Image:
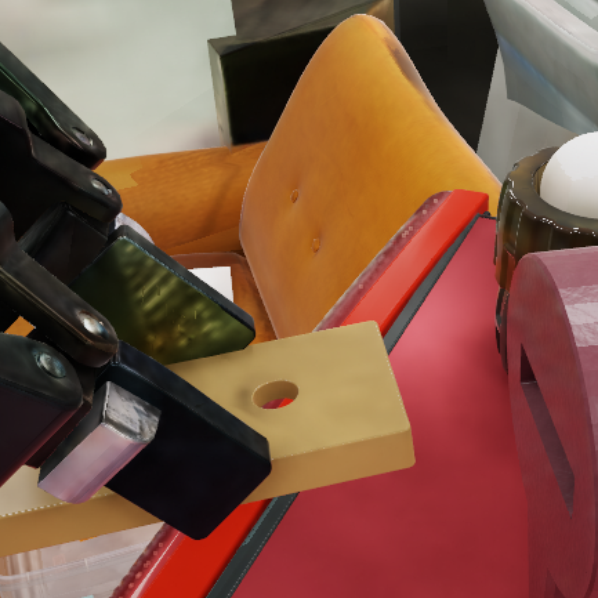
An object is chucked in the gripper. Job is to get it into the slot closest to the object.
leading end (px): (395, 388)
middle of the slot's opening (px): (544, 425)
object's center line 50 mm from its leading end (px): (154, 438)
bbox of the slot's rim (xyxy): [520, 341, 574, 521]
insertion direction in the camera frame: [0.99, -0.10, 0.12]
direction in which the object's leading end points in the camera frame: [0.97, -0.19, 0.13]
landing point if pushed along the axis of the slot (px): (526, 372)
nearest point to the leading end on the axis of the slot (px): (406, 443)
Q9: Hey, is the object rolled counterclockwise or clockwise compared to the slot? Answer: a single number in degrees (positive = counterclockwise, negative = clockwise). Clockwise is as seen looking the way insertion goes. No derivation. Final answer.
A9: +3
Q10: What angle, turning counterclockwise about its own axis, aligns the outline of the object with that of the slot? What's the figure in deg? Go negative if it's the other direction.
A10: -3
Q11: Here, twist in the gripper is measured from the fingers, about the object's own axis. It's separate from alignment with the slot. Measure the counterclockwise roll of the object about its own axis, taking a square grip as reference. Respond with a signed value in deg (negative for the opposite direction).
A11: -1
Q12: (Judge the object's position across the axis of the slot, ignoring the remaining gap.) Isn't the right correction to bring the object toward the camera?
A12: Yes
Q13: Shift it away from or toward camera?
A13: Toward
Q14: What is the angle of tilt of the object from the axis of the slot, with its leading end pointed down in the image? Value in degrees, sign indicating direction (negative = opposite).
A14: -5
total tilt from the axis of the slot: 5 degrees
